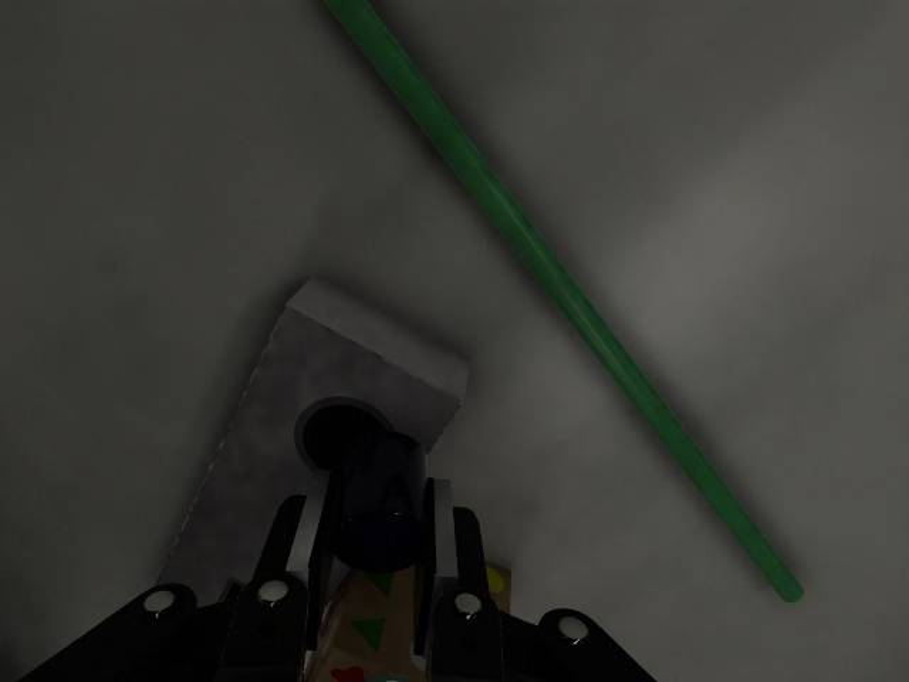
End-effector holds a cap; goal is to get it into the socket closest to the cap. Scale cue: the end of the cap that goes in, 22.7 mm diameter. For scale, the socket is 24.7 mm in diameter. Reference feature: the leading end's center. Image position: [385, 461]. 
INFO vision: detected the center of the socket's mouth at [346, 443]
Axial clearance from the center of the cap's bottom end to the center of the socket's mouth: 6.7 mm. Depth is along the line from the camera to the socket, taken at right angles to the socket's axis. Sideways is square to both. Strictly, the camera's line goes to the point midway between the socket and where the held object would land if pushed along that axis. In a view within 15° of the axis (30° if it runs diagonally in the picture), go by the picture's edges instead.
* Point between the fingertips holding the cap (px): [383, 504]
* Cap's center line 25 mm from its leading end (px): [380, 539]
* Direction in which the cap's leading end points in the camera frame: [-0.05, -0.56, 0.83]
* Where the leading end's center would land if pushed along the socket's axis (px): [390, 446]

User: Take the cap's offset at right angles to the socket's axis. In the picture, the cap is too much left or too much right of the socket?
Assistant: Too much right

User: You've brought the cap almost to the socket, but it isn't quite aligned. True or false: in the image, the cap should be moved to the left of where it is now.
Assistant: True

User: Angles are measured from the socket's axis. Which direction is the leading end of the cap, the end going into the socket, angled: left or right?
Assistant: left

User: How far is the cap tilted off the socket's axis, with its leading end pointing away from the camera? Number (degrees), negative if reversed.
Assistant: -6

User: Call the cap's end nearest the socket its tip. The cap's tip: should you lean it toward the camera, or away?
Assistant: away
